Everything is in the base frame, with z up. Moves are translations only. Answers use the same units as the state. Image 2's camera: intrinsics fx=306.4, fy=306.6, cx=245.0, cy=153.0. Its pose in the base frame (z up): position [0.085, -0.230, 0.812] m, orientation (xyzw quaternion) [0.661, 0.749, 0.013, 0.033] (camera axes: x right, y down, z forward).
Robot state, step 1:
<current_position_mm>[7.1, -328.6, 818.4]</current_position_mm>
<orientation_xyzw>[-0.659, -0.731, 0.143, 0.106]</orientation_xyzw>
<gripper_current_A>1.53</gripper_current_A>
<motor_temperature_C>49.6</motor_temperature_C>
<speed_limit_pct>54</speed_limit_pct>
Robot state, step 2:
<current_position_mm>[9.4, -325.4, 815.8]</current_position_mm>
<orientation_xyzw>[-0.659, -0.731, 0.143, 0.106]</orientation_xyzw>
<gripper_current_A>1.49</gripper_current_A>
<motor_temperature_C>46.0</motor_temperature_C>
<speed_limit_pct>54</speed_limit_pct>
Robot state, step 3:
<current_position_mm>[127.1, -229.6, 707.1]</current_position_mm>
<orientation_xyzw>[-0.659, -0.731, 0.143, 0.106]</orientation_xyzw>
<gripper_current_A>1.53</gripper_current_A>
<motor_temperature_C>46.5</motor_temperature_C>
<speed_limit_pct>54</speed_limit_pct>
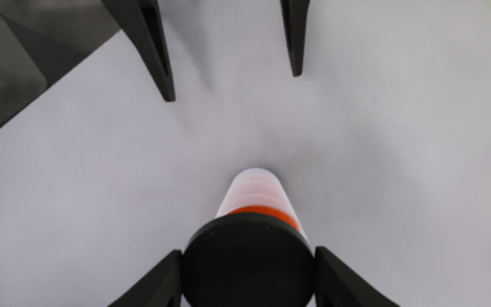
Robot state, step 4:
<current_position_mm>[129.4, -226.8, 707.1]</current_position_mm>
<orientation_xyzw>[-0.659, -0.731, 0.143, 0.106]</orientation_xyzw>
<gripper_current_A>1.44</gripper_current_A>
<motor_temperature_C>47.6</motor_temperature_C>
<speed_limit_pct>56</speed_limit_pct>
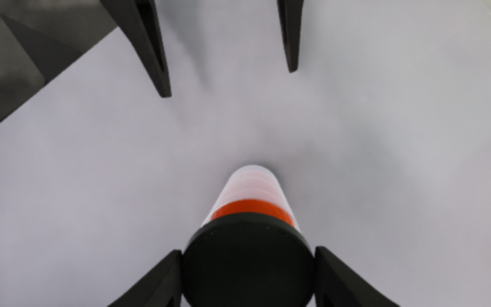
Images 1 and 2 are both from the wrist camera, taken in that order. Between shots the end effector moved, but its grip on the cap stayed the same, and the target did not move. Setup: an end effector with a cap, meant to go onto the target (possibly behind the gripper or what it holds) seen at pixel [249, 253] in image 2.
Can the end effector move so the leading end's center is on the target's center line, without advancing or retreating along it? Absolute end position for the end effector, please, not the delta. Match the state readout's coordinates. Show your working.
Now at [129.4, -226.8, 707.1]
Move by [0.3, 0.5, 0.0]
x: 129.4 + 0.3 = 129.7
y: -226.8 + 0.5 = -226.3
z: 707.1 + 0.0 = 707.1
Final answer: [129.7, -226.3, 707.1]

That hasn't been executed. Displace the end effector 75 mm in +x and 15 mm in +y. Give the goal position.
[204.4, -211.8, 707.1]

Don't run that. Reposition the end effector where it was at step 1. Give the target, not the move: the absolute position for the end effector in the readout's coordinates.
[7.1, -328.6, 818.4]
